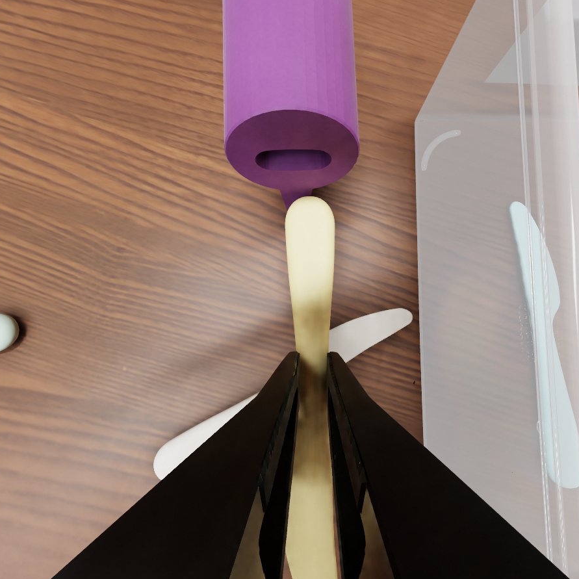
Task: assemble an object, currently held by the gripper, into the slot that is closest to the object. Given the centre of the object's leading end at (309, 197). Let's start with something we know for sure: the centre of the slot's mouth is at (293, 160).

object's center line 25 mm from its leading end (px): (310, 250)
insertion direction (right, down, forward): [-0.04, -1.00, 0.07]
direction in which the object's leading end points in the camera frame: [-0.03, -0.99, 0.12]
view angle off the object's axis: 63 deg
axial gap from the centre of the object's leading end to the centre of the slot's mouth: 2.2 mm
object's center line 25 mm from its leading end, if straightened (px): (311, 251)
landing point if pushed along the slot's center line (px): (309, 192)
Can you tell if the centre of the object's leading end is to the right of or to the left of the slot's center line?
right
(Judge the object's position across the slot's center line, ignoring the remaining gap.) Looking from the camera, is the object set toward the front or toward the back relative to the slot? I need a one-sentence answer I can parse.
It is set toward the back.
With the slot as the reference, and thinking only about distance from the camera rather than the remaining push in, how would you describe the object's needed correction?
Closer to the camera
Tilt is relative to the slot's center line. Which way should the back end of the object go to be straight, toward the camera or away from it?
Away from the camera, by 3°.
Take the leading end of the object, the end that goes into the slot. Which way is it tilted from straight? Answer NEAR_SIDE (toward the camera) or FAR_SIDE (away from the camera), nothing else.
FAR_SIDE
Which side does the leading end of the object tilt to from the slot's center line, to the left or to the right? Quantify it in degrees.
1 deg right
